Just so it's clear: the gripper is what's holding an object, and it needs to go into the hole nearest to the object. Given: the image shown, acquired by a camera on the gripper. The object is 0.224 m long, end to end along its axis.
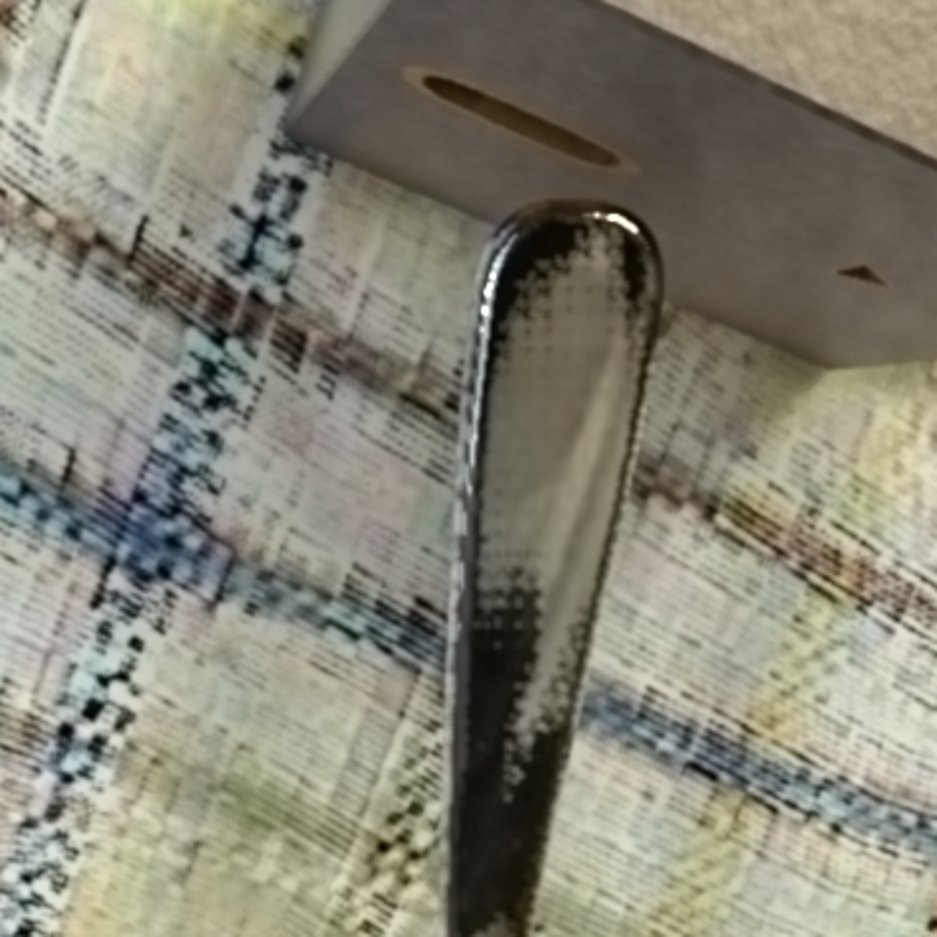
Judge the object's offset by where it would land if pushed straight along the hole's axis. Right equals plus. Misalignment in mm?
7.8 mm

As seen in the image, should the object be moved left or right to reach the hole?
Left

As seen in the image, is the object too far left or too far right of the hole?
Too far right

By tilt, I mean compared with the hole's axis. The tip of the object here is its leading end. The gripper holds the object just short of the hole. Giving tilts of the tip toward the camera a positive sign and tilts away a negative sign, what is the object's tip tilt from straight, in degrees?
+9°

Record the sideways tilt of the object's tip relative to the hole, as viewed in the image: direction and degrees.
Left, 15°

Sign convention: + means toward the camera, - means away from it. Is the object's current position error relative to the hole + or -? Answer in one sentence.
The error is -.
